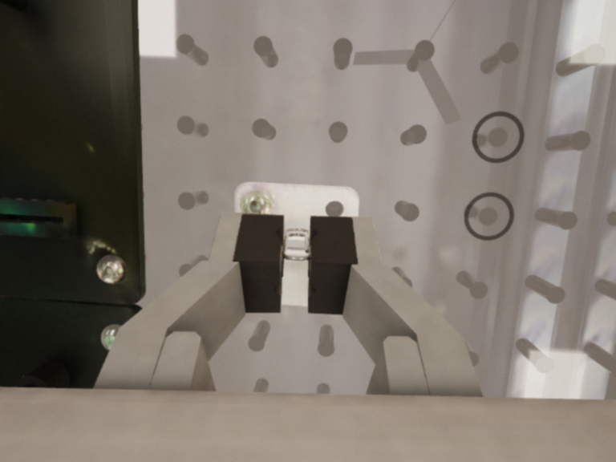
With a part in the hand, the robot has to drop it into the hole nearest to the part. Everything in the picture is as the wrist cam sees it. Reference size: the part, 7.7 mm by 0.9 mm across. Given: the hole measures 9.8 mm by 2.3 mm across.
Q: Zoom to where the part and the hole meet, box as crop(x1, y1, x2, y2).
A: crop(250, 180, 350, 280)
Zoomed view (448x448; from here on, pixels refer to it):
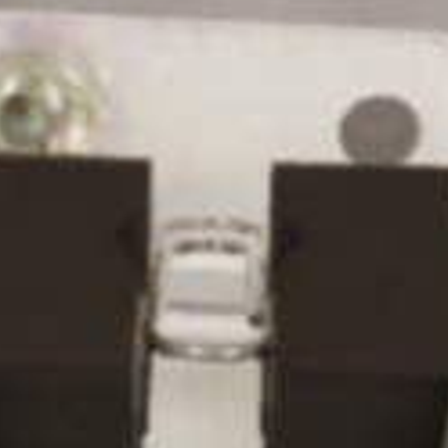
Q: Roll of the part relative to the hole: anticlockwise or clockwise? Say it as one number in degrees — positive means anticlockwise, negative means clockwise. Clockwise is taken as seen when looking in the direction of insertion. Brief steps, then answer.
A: Across its leading end, its midline runs from x=167, y=221 to x=254, y=223
Matched to the hole, that would run from x=167, y=220 to x=254, y=224
So it's rolled about 1° anticlockwise
=> 1
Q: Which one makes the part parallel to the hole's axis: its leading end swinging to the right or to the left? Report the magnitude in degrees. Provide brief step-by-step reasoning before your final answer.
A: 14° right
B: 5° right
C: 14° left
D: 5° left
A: Leading end at x=211, y=222
30 mm back along its center line: x=204, y=331
If it were straight, that would be at x=152, y=319
The difference has a component of 51.3 px to the right
At about 20.46 px/mm, that's 51.3 / 20.46 = 2.5 mm
Its rear end leans asin(2.5 / 30) = 5° that way, so its leading end points to the left
=> B
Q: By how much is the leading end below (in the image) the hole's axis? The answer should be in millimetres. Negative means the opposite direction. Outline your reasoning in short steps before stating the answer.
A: Leading end at x=211, y=222, hole at x=185, y=317
Gap along the axis ≈ 3.2 mm
Pushed straight in, it lands at x=215, y=215
Its miss has a component of 102.5 px toward the top of the picture
Scale that way ≈ 14.28 px/mm
Offset = 102.5 / 14.28 = 7.2 mm
=> -7.2
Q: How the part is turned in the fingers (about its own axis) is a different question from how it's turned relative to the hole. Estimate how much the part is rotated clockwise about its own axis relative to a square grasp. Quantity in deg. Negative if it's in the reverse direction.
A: -1
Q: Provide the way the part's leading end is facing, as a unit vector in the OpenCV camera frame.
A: [-0.02, -0.18, 0.98]
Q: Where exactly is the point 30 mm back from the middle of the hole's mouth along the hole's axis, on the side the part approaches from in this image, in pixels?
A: x=122, y=441
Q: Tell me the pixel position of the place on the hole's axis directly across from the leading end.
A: x=180, y=327
